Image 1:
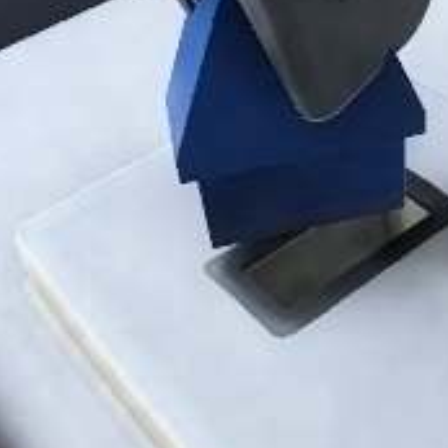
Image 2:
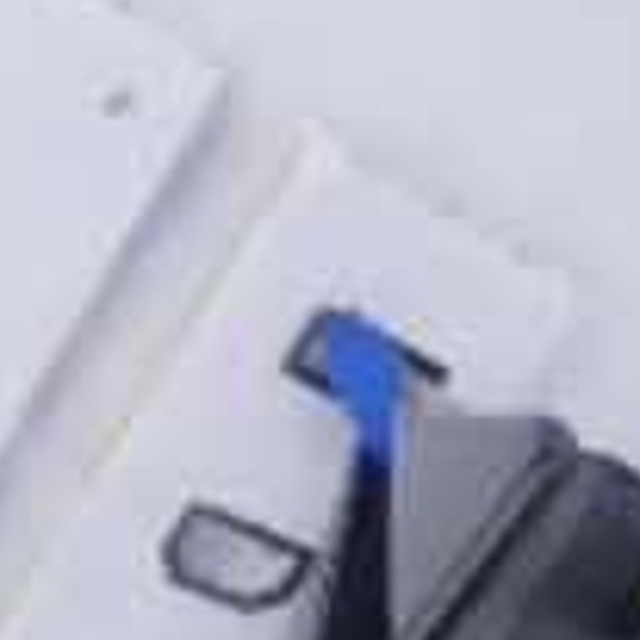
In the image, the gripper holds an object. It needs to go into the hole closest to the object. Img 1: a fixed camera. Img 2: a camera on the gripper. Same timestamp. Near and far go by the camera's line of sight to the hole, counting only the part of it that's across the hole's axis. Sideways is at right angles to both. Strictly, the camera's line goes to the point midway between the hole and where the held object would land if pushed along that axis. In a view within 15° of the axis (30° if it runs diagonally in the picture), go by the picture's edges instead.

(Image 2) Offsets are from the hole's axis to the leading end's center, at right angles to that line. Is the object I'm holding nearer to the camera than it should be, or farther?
It's nearer than it should be.

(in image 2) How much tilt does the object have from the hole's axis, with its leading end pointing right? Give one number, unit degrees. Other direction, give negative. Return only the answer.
0.2

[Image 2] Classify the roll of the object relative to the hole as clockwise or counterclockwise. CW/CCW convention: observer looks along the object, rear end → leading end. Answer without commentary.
clockwise

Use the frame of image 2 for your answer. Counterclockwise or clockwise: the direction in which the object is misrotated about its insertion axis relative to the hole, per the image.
clockwise

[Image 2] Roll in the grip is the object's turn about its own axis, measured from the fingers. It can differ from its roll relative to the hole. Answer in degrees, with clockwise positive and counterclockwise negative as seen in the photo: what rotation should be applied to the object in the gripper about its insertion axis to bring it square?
-28.0°
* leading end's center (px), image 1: x=302, y=205
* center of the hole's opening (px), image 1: x=339, y=238
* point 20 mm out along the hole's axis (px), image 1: x=330, y=68
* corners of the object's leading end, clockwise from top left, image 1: x=202, y=202, x=386, y=164, x=405, y=207, x=212, y=249
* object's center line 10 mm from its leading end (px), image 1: x=293, y=121
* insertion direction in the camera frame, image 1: [0.08, 0.74, 0.67]
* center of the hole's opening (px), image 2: x=365, y=370
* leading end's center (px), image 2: x=367, y=366
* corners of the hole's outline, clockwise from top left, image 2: x=326, y=320, x=432, y=377, x=403, y=417, x=296, y=362
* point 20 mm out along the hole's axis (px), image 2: x=402, y=439
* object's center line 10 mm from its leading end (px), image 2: x=385, y=399
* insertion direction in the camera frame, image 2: [-0.22, -0.42, 0.88]
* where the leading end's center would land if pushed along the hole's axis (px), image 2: x=359, y=351
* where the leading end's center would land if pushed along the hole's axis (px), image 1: x=305, y=239
